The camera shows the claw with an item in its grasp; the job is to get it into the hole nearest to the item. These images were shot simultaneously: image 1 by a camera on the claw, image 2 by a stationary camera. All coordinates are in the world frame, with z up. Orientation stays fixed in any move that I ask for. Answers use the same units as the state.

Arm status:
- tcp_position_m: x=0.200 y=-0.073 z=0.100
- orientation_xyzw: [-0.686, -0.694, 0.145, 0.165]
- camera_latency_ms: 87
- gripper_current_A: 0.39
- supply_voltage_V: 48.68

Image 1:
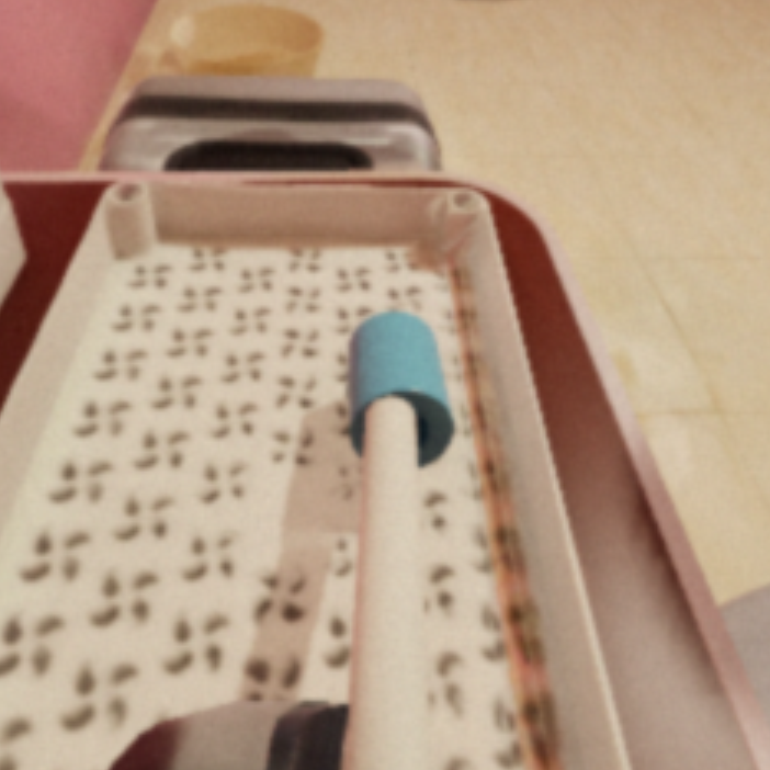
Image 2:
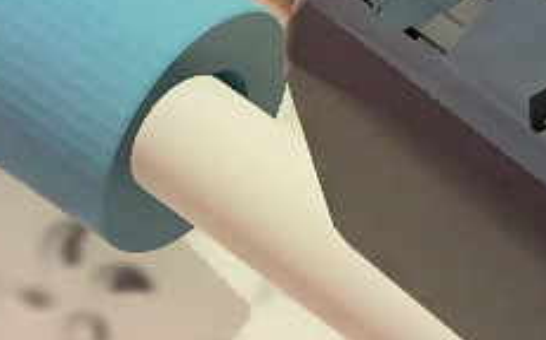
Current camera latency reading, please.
87 ms

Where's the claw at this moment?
x=0.200 y=-0.073 z=0.100

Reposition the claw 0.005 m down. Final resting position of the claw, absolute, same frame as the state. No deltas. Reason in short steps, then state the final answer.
Now at x=0.200 y=-0.073 z=0.100
Move by x=0.000 y=0.000 z=-0.005
x: 0.200 + 0.000 = 0.200
y: -0.073 + 0.000 = -0.073
z: 0.100 - 0.005 = 0.095
So: x=0.200 y=-0.073 z=0.095
